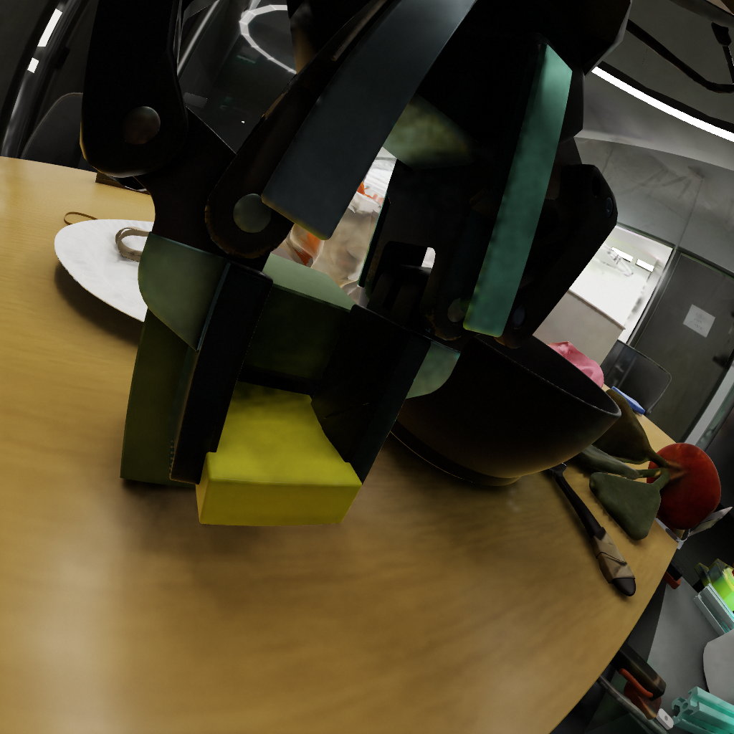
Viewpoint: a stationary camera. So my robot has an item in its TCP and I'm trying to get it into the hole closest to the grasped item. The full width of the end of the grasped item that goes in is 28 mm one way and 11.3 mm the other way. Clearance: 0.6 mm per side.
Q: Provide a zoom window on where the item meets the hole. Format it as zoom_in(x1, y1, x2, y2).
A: zoom_in(110, 290, 390, 570)
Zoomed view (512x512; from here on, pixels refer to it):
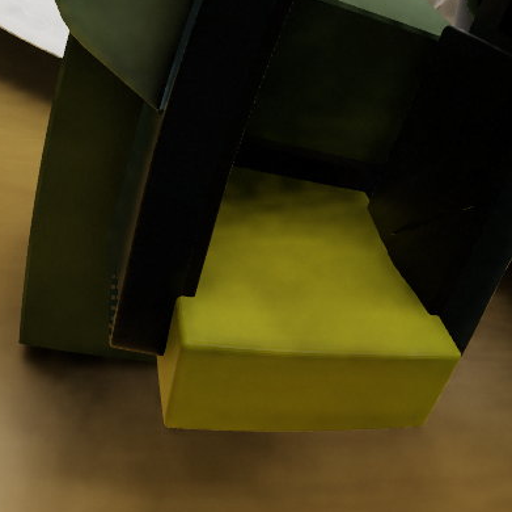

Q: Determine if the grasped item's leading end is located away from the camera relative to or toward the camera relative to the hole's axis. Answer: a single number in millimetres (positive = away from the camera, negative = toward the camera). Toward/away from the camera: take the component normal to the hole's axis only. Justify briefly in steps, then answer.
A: Leading end at [259, 207], hole at [253, 186]
Gap along the axis ≈ 5.4 mm
Pushed straight in, it lands at [253, 183]
Its miss has a component of 2.6 px toward the camera
Scale that way ≈ 5.87 px/mm
Offset = 2.6 / 5.87 = 0.4 mm
Answer: -0.4

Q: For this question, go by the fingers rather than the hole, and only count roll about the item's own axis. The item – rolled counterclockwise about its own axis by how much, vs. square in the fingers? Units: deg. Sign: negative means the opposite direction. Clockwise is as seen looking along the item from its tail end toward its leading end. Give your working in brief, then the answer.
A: Across its leading end, its midline runs from [157, 188] to [352, 223]
Square in the fingers, that would run from [158, 184] to [351, 227]
So it's rolled about 3° counterclockwise
Answer: 3

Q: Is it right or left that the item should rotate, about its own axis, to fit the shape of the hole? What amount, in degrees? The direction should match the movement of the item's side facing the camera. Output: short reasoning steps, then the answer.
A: Across its leading end, its midline runs from [157, 188] to [352, 223]
Matched to the hole, that would run from [157, 186] to [352, 225]
So it's rolled about 1° left
Answer: 1° right

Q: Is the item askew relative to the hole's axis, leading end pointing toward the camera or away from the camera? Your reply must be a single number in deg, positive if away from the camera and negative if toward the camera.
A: 4

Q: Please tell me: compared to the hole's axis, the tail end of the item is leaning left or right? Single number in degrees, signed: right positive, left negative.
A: 1

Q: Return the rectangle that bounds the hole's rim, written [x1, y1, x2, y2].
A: [141, 124, 363, 236]

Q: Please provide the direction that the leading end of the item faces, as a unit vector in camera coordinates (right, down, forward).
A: [-0.42, -0.46, 0.78]

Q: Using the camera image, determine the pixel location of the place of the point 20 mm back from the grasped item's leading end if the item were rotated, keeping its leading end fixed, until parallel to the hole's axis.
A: [290, 318]

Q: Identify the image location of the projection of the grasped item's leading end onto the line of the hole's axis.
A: [260, 210]
